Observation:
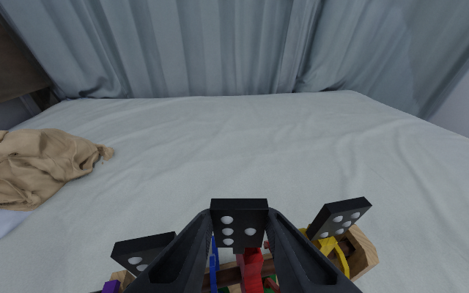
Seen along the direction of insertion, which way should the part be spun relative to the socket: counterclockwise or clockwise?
It should be spun counterclockwise.

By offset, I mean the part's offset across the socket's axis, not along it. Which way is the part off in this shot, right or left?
It's off to the left.

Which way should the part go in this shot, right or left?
It should go right.

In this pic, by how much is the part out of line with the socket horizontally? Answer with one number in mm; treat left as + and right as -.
+9 mm

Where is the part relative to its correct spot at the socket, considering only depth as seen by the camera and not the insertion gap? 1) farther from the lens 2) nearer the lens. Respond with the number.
2
